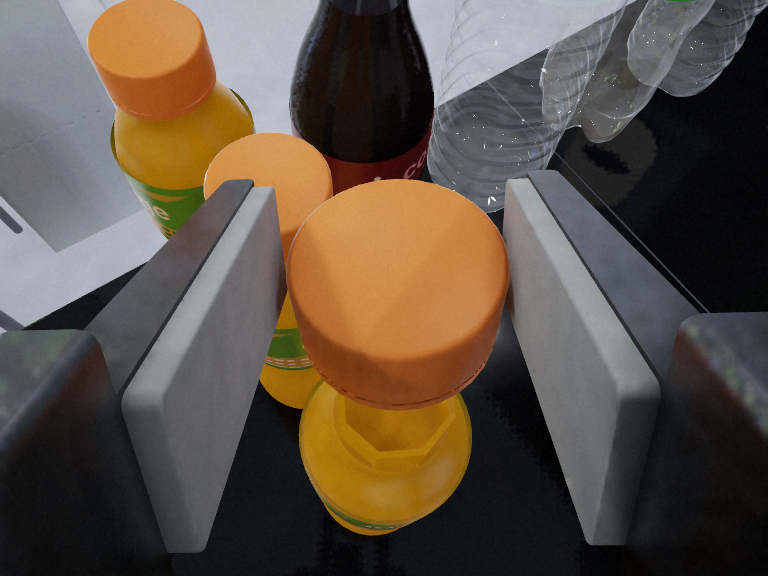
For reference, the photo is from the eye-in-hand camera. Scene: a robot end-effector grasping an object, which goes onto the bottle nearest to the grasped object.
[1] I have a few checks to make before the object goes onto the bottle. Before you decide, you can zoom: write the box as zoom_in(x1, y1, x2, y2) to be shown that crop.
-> zoom_in(210, 180, 540, 510)
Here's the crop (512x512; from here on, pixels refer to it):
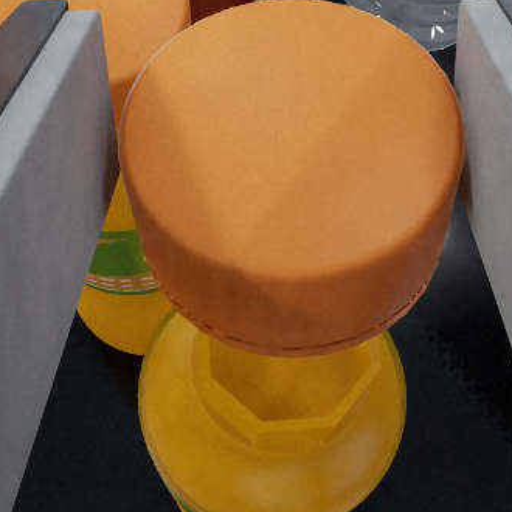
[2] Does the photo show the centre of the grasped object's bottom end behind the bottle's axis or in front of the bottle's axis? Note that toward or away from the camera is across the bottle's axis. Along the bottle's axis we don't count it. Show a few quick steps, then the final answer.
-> Lower end at (292, 215), bottle at (288, 338)
Gap along the axis ≈ 35.2 mm
Pushed straight on, it lands at (273, 305)
Its miss has a component of 28.4 px away from the viewer
Scale that way ≈ 6.9 px/mm
Offset = 28.4 / 6.9 = 4.1 mm
So: behind
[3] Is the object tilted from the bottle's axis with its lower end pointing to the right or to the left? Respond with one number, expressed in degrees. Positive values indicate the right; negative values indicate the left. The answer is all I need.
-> 6
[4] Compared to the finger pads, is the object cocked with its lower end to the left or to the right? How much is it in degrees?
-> 0 degrees
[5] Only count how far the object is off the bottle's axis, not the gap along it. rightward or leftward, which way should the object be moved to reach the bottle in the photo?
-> rightward
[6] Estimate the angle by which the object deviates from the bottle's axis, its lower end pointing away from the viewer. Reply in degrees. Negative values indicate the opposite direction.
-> -7
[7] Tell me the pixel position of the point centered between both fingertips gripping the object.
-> (281, 87)
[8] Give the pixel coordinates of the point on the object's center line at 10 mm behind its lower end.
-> (291, 165)
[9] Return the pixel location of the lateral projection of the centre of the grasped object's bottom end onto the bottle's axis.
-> (311, 257)
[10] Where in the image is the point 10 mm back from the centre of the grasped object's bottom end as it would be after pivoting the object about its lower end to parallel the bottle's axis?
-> (299, 178)
